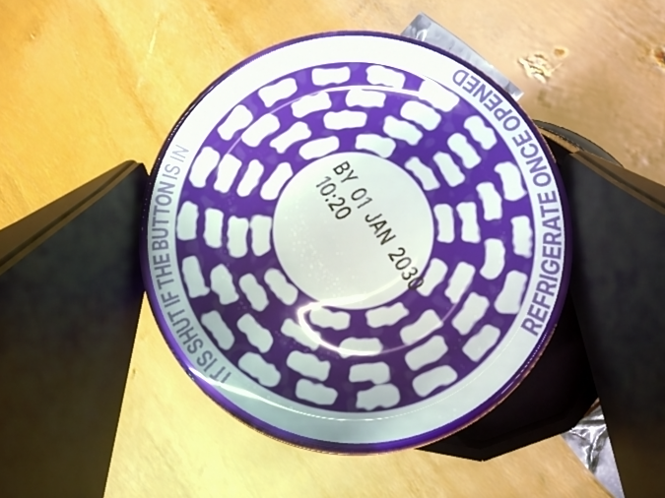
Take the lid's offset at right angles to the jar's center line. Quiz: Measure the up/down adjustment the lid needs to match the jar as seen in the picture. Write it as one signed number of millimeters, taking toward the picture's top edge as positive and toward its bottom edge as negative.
-7.3 mm

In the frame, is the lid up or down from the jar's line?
It's up from the line in the frame.

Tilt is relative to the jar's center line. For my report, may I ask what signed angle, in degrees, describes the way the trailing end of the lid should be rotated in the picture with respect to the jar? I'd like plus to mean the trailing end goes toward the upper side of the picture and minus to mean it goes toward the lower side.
-9°

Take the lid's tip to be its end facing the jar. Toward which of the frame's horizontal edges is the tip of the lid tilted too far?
Toward the bottom edge

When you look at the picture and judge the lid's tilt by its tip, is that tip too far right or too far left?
The tip is too far left.

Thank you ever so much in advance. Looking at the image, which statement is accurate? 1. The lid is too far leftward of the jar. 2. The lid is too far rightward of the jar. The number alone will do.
1

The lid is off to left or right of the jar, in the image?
Left
